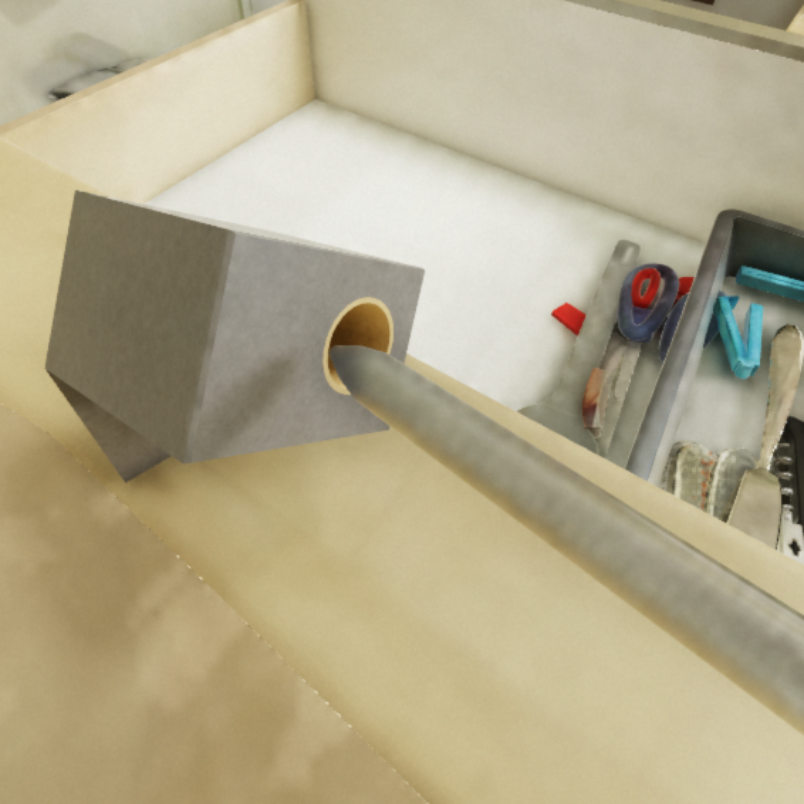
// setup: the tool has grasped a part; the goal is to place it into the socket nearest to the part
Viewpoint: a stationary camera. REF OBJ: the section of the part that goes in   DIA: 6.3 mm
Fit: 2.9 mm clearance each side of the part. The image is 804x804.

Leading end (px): (334, 351)
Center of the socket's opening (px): (360, 346)
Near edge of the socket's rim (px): (331, 335)
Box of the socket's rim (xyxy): [327, 303, 389, 389]
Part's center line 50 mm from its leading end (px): (786, 655)
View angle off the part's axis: 44.1 deg
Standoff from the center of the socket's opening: 5 mm
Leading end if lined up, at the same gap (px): (386, 355)
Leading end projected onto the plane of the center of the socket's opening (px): (308, 341)

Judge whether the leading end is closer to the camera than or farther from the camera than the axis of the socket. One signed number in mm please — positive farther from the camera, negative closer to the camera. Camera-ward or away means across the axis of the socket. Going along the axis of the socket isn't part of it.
-10

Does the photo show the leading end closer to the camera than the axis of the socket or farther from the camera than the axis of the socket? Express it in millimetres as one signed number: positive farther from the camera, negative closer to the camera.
-10

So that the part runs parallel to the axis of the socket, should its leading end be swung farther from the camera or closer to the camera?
Closer
